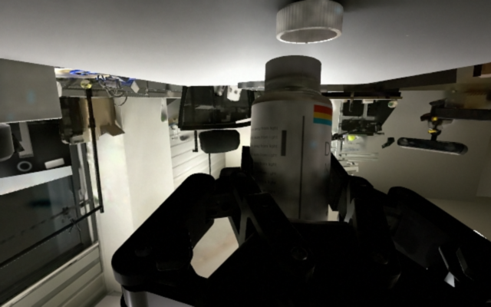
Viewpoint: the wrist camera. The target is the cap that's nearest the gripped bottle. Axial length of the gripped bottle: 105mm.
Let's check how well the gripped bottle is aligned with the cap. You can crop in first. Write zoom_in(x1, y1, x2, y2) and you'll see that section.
zoom_in(140, 0, 440, 300)
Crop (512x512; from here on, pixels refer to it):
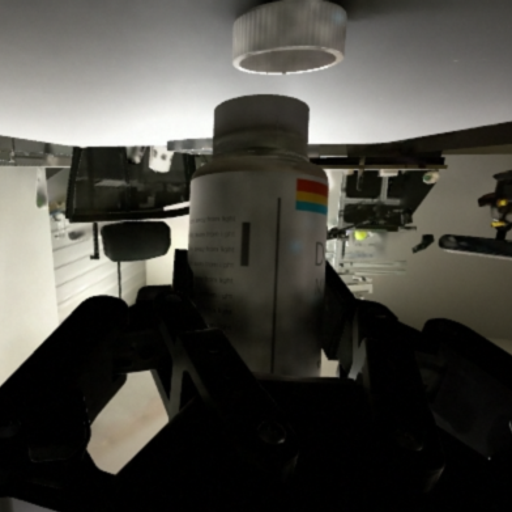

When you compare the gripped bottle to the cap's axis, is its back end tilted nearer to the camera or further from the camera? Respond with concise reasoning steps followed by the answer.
If it were straight, the gripped bottle would be seen about 83° from end-on
It's seen about 71° from end-on
Its back end leans 83 - 71 = 12° nearer to the camera, so its leading end points further from the camera
Answer: nearer

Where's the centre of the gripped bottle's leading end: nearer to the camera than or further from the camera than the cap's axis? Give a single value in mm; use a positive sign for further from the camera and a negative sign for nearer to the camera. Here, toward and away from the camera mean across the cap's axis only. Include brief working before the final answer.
Leading end at (260,112), cap at (286,62)
Gap along the axis ≈ 17.8 mm
Pushed straight in, it lands at (262,60)
Its miss has a component of 3.0 px nearer to the camera
Scale that way ≈ 0.67 px/mm
Offset = 3.0 / 0.67 = 4.5 mm
Answer: -4.5

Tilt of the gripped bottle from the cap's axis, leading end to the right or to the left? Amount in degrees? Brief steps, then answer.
Leading end at (260,112)
50 mm back along its center line: (255,246)
If it were straight, that would be at (256,244)
The difference has a component of 0.1 px to the left
At about 2.63 px/mm, that's 0.1 / 2.63 = 0.0 mm
Its back end leans asin(0.0 / 50) = 0° that way
Answer: 0°

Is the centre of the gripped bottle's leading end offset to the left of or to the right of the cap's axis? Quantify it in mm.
left, 8.6 mm

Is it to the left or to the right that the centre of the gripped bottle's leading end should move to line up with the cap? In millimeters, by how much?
right, 8.6 mm
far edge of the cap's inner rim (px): (284,72)
